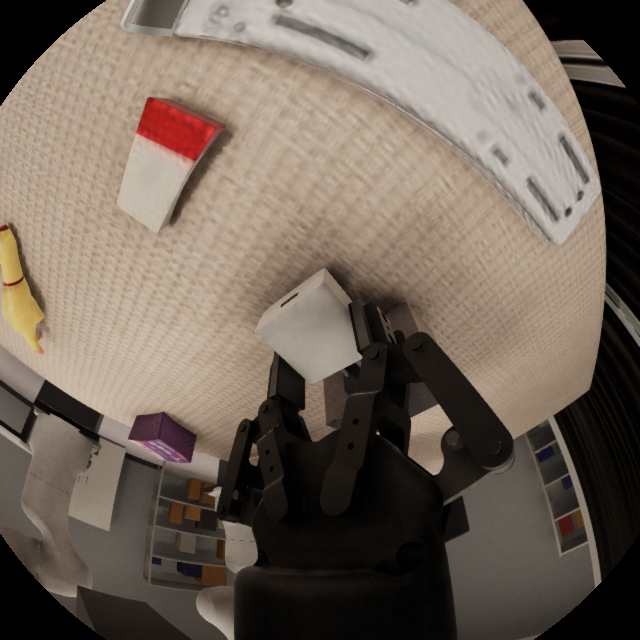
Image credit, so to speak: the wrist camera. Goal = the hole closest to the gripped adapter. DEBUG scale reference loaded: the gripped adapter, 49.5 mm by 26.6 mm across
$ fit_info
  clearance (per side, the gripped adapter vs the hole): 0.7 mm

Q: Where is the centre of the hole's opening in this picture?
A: (373, 363)

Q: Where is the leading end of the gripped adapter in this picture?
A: (355, 372)

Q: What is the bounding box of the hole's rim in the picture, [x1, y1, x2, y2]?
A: [341, 326, 413, 398]

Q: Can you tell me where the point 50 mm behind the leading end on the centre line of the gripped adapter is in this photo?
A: (305, 318)

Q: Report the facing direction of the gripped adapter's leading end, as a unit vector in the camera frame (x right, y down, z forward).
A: [0.62, 0.69, 0.36]

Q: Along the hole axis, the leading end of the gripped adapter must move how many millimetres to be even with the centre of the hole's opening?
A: 3 mm

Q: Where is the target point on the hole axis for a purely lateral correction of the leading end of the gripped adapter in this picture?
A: (371, 361)

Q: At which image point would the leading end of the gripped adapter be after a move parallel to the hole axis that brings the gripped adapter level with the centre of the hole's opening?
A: (358, 373)

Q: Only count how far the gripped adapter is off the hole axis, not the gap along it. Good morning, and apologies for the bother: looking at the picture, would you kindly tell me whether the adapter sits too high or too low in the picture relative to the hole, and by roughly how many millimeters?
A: Too low, by 11 mm

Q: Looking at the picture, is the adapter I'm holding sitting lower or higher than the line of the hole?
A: lower

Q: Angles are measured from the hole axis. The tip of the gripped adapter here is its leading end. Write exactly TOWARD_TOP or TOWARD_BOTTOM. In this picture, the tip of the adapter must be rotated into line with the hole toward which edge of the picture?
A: TOWARD_TOP

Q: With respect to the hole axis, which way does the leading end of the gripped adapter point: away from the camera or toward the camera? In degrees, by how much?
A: toward, 8°

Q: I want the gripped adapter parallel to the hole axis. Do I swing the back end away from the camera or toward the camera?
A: toward

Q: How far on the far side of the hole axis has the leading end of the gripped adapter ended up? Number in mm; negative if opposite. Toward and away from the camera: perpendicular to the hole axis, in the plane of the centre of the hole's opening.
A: +6

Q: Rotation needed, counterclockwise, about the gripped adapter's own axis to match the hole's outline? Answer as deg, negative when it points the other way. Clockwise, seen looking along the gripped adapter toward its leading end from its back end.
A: -2
